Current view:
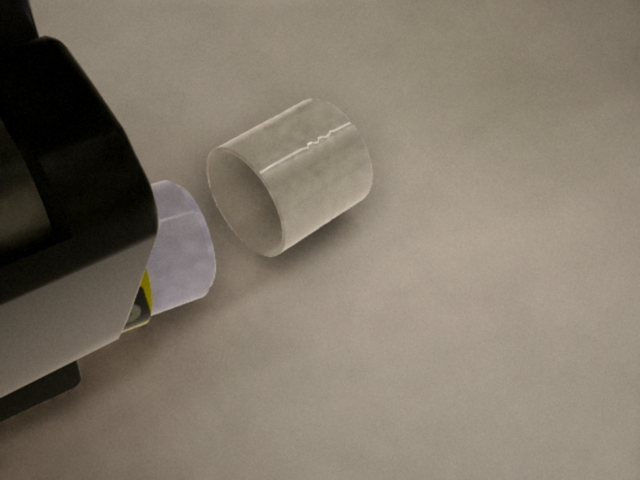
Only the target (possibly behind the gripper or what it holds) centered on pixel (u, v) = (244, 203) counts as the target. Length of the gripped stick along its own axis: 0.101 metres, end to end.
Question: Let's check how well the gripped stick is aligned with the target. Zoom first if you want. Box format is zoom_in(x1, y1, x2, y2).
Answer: zoom_in(90, 70, 320, 300)
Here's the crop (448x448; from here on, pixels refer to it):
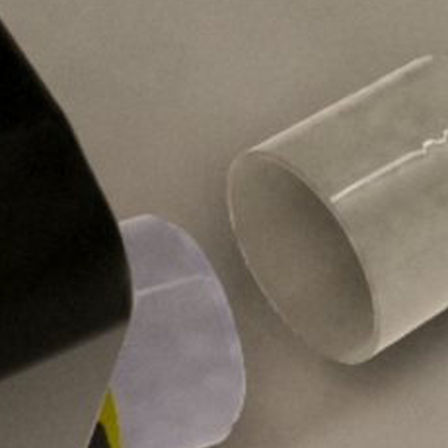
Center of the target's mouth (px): (300, 259)
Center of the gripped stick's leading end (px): (196, 324)
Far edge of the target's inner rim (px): (260, 283)
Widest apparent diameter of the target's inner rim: 221 px
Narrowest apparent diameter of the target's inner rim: 98 px
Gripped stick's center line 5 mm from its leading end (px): (156, 337)
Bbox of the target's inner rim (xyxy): [231, 159, 374, 355]
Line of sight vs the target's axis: 64°
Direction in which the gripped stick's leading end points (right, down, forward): [0.83, -0.30, 0.47]
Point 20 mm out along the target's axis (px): (166, 339)
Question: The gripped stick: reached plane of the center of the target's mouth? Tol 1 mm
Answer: No
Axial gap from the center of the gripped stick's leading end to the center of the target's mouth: 18 mm
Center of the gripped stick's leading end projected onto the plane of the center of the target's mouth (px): (320, 250)
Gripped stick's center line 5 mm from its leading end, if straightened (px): (160, 345)
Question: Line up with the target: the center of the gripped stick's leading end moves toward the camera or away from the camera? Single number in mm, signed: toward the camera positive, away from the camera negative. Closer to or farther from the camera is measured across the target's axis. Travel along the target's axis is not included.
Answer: -6
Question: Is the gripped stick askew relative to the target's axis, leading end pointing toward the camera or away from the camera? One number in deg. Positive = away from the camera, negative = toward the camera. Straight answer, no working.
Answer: -1
